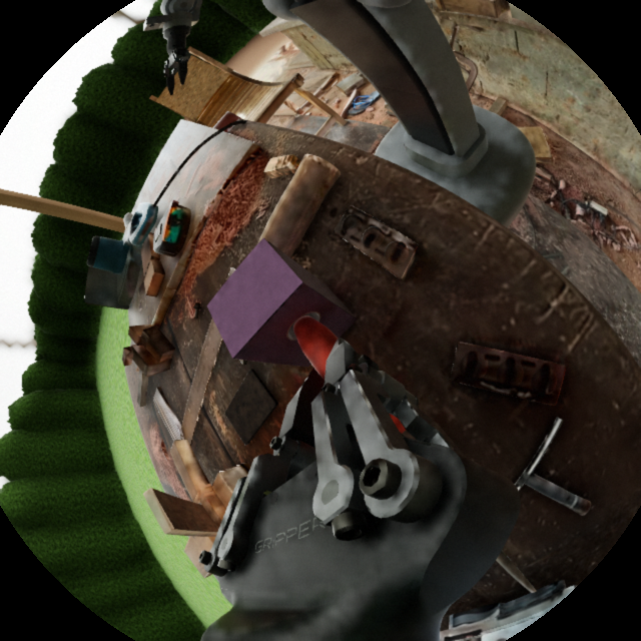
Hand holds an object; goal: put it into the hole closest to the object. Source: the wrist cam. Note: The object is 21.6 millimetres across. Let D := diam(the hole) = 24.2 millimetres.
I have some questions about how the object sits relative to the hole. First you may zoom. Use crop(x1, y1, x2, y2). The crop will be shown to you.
crop(240, 260, 350, 370)
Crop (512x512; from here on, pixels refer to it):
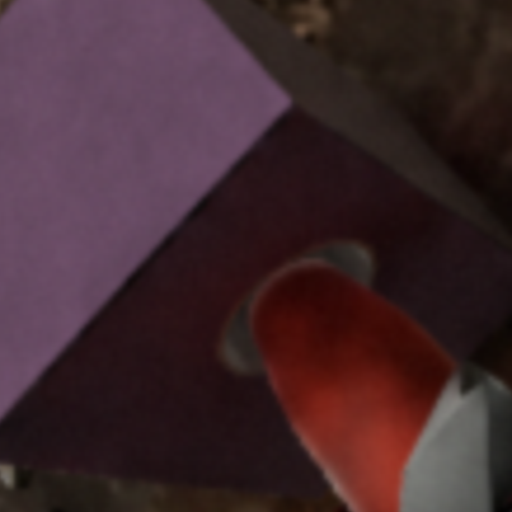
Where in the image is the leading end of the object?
[291, 297]
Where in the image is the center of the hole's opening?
[299, 309]
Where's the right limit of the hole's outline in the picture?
[369, 255]
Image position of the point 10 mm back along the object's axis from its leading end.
[332, 347]
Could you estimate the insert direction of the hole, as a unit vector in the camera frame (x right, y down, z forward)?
[-0.57, -0.69, 0.45]
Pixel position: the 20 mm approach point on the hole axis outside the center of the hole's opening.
[381, 416]
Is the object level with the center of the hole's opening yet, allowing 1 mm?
Yes
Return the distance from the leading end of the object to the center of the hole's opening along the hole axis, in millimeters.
0
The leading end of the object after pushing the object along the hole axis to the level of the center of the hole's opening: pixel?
[289, 294]
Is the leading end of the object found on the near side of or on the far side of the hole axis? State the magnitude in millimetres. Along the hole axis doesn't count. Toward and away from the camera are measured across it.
5 mm to the near side
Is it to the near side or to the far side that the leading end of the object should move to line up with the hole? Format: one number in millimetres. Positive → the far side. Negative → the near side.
5
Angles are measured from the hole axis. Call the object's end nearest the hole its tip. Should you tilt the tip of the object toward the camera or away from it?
toward
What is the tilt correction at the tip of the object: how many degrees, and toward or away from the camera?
3° toward the camera
